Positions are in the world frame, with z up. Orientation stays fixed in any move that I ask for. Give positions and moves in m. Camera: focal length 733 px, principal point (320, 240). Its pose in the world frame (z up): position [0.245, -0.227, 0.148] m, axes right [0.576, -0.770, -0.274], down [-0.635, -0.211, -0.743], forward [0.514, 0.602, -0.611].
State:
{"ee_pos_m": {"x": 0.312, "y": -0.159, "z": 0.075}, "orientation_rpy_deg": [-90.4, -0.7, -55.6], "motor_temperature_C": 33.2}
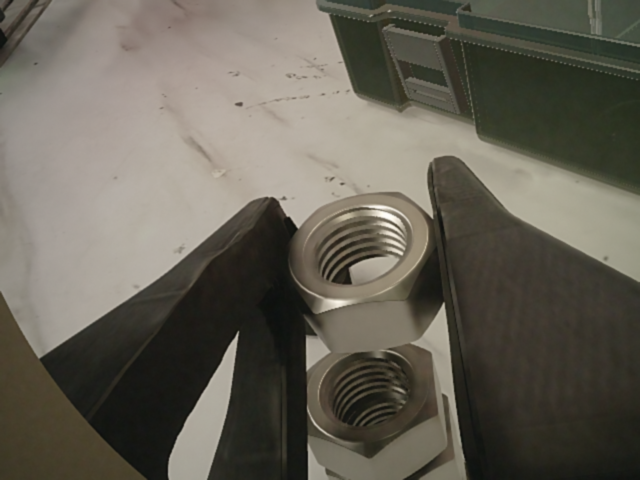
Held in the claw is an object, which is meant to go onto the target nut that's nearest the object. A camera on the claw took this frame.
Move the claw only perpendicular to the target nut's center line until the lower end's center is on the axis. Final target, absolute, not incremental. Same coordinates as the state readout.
{"x": 0.305, "y": -0.157, "z": 0.075}
